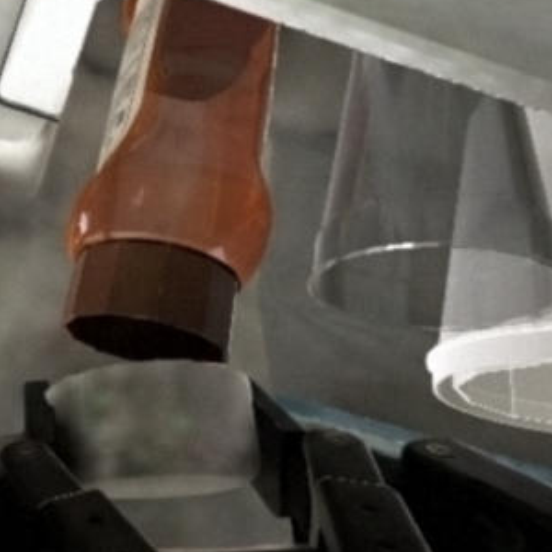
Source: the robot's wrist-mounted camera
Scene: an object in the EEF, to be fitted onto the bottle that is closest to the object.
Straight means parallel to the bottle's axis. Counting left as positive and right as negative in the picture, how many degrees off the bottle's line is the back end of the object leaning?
-16°

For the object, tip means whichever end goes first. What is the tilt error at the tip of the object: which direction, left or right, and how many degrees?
Left, 16°

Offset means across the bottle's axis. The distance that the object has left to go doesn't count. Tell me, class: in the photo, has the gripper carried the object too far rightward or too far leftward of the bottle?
It has carried it too far rightward.

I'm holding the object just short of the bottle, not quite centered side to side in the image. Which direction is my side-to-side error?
Rightward.

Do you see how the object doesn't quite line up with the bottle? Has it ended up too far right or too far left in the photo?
It's ended up too far right.

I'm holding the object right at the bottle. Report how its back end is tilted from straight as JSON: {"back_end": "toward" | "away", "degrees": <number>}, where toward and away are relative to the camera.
{"back_end": "toward", "degrees": 6}

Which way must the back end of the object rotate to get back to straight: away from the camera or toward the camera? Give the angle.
Away from the camera, 6°
